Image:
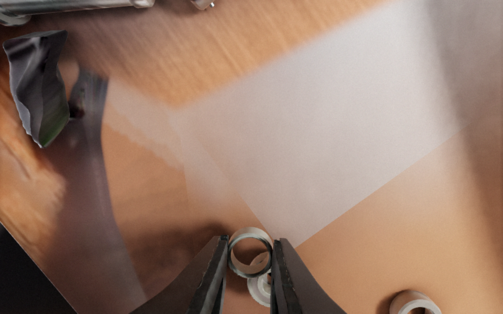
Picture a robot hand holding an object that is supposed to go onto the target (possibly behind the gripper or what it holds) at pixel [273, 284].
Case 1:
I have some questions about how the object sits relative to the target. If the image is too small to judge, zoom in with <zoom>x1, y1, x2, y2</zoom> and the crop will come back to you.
<zoom>150, 74, 390, 314</zoom>
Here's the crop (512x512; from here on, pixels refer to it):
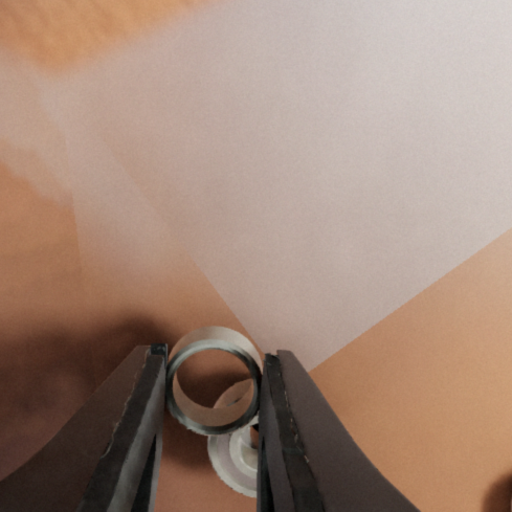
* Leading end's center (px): (214, 370)
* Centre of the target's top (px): (264, 448)
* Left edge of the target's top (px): (207, 449)
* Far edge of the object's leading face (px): (216, 415)
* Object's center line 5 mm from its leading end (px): (213, 384)
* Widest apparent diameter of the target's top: 113 px
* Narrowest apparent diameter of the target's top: 105 px
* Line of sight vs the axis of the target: 33°
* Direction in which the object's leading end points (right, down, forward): [0.04, -0.12, 0.99]
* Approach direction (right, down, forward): [0.02, -0.12, 0.99]
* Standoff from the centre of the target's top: 1.9 mm
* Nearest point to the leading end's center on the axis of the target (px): (264, 454)
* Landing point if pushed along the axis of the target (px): (214, 365)
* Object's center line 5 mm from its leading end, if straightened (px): (213, 384)

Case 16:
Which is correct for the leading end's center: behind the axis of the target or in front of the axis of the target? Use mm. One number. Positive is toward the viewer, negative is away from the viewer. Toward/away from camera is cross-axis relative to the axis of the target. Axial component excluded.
16.8
